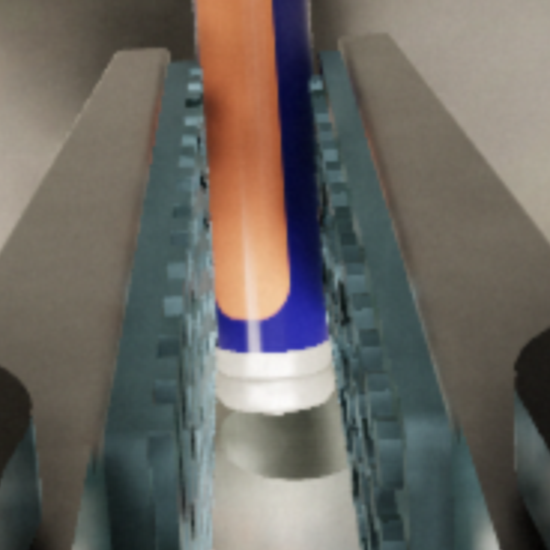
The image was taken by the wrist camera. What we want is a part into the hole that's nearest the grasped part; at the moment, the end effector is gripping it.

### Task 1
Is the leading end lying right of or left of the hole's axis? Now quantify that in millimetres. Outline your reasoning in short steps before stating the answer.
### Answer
Leading end at x=276, y=408, hole at x=295, y=433
Gap along the axis ≈ 2.9 mm
Pushed straight in, it lands at x=277, y=438
Its miss has a component of 17.8 px left
Scale that way ≈ 11.38 px/mm
Offset = 17.8 / 11.38 = 1.6 mm
=> Left, 1.6 mm
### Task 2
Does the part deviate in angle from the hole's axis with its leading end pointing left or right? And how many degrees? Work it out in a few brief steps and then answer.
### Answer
Leading end at x=276, y=408
30 mm back along its center line: x=255, y=64
If it were straight, that would be at x=262, y=78
The difference has a component of 7.4 px left
At about 11.69 px/mm, that's 7.4 / 11.69 = 0.6 mm
Its tail end leans asin(0.6 / 30) = 1° that way, so its leading end points right
=> Right, 1°
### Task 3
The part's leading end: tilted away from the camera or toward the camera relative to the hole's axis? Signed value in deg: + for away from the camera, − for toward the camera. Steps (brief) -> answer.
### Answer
If it were straight, the part would be seen about 59° from end-on
It's seen about 74° from end-on
Its tail end leans 74 - 59 = 15° away from the camera, so its leading end points toward the camera
=> -15
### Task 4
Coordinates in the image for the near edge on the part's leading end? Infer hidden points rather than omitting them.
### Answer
x=276, y=426
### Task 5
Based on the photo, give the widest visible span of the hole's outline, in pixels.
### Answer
154 px
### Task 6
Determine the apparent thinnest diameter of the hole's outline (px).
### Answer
87 px
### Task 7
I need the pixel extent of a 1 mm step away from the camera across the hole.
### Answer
6.5
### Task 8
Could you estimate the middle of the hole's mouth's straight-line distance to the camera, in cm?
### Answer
12.0 cm
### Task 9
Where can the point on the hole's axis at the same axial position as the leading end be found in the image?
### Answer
x=294, y=404
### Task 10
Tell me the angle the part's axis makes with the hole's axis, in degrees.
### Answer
15°
